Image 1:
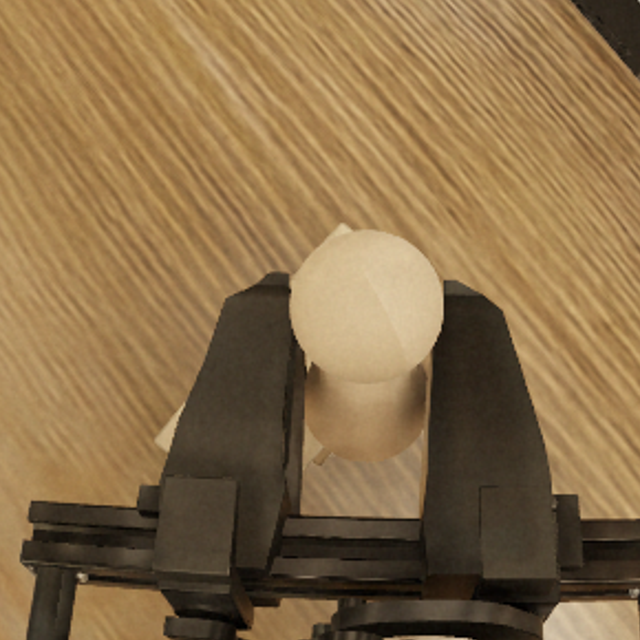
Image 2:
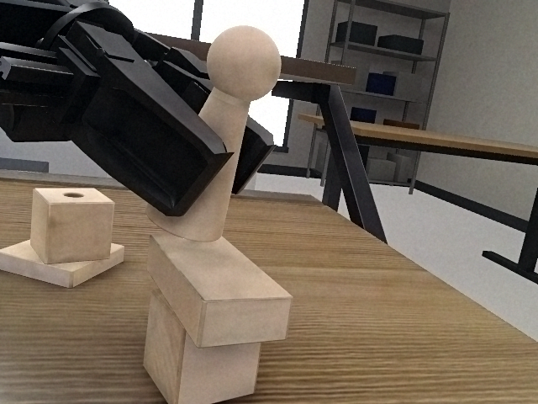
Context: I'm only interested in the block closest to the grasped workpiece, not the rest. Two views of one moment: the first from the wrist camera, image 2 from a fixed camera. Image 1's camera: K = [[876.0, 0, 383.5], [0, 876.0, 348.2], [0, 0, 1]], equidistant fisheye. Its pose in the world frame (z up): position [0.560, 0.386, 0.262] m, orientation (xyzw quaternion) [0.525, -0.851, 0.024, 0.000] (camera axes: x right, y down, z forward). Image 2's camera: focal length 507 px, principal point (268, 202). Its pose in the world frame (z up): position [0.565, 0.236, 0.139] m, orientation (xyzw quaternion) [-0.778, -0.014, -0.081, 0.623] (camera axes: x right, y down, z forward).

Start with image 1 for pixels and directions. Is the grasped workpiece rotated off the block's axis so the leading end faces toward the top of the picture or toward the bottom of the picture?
Down
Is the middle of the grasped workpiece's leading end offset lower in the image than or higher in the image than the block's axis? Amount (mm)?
Lower, 4.6 mm
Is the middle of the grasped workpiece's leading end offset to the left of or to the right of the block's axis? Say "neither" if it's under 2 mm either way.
Right
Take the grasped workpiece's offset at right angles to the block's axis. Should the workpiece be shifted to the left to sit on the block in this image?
Yes
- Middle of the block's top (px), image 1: (296, 375)
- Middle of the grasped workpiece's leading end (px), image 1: (366, 399)
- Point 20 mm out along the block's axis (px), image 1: (288, 374)
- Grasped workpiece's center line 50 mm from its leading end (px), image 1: (366, 307)
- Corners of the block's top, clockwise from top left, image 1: (341, 219), (444, 308), (253, 530), (151, 440)
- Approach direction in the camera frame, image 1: [-0.03, 0.04, 1.00]
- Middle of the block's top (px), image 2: (213, 261)
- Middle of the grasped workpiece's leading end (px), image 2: (183, 222)
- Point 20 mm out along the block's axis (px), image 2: (220, 203)
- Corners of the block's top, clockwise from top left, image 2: (148, 233), (219, 233), (295, 296), (204, 302)
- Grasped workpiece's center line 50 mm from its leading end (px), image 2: (243, 64)
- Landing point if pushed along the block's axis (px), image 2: (178, 269)
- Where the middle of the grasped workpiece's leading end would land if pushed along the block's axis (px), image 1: (366, 397)
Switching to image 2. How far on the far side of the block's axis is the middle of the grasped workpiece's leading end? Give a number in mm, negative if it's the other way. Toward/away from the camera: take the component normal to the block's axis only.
-10.5
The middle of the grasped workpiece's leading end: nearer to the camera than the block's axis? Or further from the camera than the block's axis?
Nearer
